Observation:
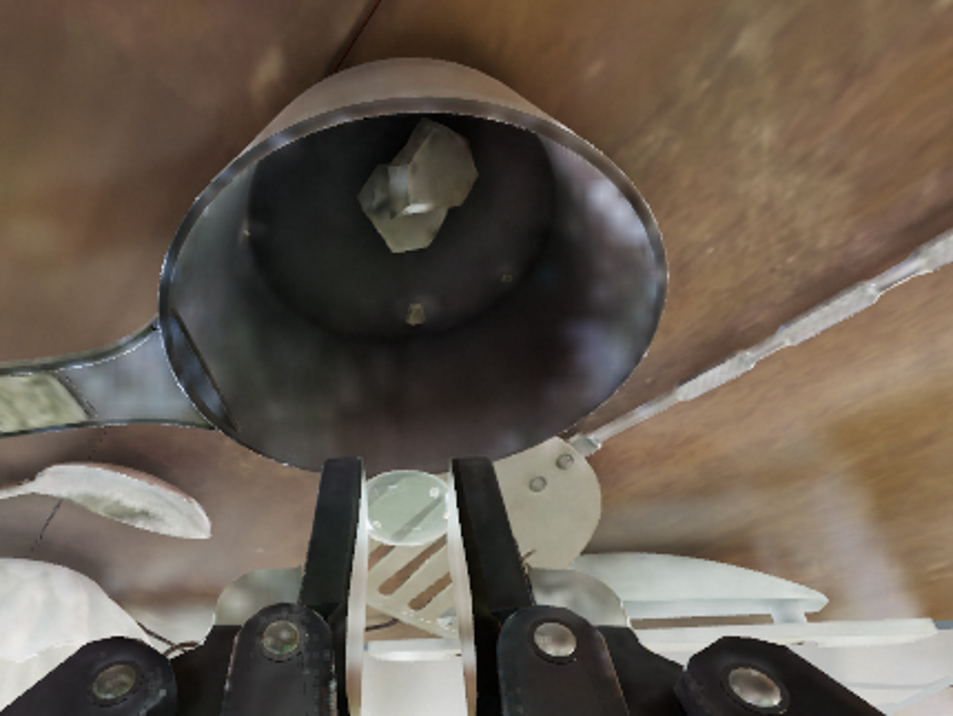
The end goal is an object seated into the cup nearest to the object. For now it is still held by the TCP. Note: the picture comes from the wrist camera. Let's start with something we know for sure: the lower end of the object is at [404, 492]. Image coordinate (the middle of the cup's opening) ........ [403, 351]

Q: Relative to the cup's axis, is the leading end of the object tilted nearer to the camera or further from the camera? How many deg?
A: Nearer, 1°

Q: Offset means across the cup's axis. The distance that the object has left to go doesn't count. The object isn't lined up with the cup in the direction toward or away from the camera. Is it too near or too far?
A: Too far

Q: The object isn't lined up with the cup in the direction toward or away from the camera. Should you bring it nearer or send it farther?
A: Nearer

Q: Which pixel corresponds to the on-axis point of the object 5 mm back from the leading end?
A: [405, 515]

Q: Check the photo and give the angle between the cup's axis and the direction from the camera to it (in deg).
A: 43°

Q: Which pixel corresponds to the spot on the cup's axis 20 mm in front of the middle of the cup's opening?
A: [404, 435]

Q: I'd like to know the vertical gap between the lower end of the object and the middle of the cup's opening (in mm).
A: 20 mm

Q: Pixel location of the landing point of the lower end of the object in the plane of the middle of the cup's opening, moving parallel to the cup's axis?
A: [403, 409]
